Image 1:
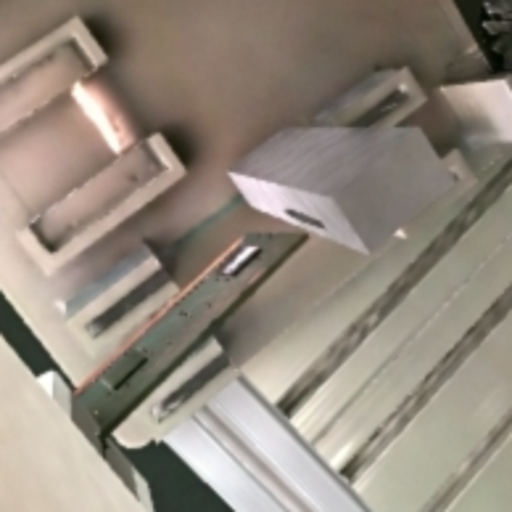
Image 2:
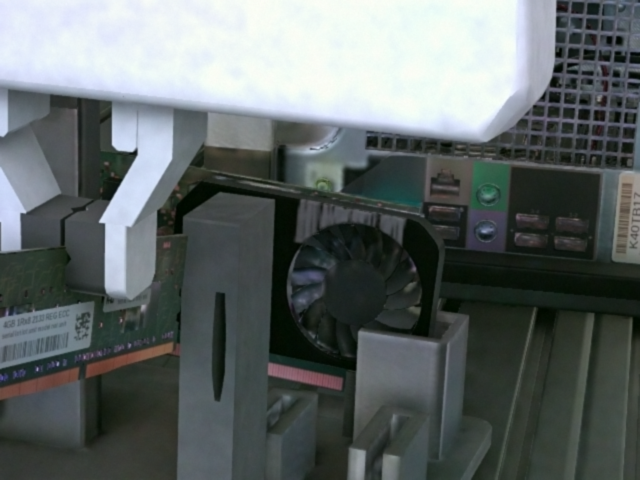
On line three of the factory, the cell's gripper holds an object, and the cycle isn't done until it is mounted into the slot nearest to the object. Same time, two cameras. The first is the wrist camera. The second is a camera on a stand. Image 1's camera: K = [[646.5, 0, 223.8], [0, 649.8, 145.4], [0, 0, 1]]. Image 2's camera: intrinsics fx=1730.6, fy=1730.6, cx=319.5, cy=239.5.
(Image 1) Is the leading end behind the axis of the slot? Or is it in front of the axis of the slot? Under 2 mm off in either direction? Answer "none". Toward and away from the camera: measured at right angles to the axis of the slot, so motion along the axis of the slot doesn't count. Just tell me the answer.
In front

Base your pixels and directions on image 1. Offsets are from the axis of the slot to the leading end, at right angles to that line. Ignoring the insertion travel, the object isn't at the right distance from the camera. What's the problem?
It's too close to the camera.
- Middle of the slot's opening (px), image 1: (302, 217)

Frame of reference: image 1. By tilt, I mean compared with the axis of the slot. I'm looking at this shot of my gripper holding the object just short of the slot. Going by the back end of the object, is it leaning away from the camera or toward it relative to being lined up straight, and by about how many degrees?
Toward the camera, 13°

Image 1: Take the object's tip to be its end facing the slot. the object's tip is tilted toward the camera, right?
no

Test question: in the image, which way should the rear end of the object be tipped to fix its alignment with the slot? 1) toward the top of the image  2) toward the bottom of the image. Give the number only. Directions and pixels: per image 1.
1

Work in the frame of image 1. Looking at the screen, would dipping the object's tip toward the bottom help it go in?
Yes
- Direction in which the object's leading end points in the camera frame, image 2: [0.27, -0.04, 0.96]
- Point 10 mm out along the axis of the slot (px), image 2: (205, 359)
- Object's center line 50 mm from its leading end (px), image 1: (120, 381)
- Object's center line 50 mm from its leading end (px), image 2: (104, 306)
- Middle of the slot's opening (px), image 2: (218, 347)
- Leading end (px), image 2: (179, 292)
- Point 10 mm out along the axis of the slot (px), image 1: (274, 239)
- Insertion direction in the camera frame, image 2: [0.31, -0.27, 0.91]
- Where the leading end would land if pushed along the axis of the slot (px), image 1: (313, 205)
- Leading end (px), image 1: (275, 234)
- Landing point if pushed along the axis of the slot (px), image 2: (197, 279)

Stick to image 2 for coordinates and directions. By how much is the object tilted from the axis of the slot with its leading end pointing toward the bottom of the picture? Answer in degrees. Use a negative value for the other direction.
14

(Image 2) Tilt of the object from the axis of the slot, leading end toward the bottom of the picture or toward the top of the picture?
Down

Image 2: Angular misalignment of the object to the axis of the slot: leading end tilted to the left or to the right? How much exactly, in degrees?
Left, 2 degrees

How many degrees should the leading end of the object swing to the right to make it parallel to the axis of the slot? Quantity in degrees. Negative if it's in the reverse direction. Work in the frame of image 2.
2
